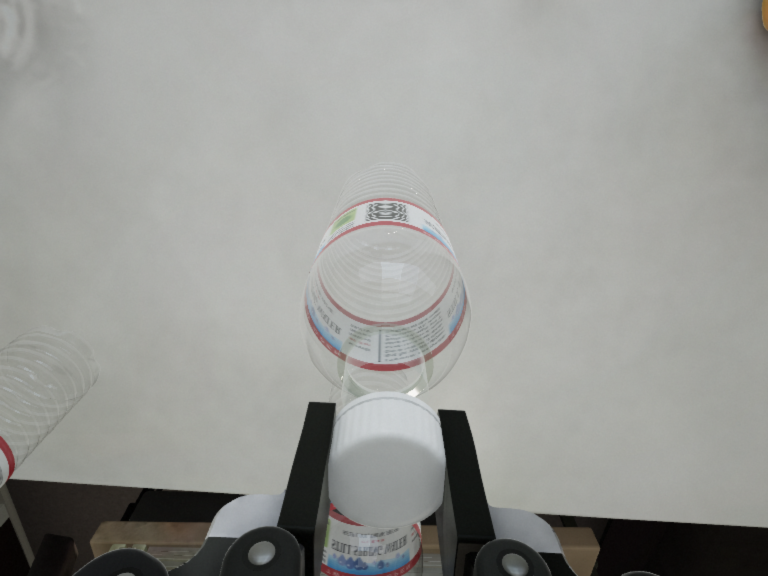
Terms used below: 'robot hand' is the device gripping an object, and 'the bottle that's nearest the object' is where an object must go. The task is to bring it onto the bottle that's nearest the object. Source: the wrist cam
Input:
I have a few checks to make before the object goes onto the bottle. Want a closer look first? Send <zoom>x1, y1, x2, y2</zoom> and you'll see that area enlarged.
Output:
<zoom>240, 240, 540, 540</zoom>
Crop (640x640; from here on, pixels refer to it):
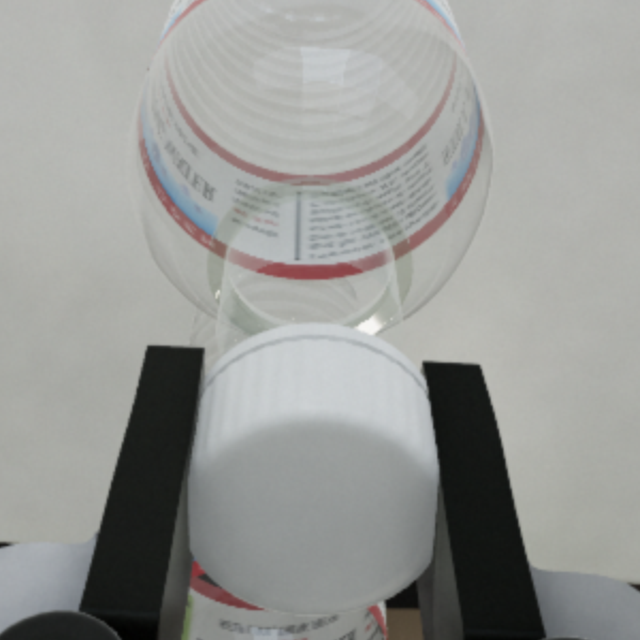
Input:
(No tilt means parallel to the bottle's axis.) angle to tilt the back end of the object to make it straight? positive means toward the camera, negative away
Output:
-5.3°
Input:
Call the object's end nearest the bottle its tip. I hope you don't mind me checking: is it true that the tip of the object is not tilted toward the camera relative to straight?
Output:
Yes
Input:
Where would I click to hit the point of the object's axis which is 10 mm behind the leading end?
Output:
(313, 488)
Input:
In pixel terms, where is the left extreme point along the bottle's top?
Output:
(205, 271)
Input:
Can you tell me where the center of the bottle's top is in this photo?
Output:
(309, 271)
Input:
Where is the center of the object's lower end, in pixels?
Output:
(314, 426)
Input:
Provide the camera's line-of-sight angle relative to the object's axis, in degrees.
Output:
39.1 degrees
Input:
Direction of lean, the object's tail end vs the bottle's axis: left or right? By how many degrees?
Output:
left, 0.3 degrees
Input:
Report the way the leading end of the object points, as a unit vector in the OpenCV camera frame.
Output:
[0.01, -0.35, 0.94]
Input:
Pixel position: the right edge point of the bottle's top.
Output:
(413, 272)
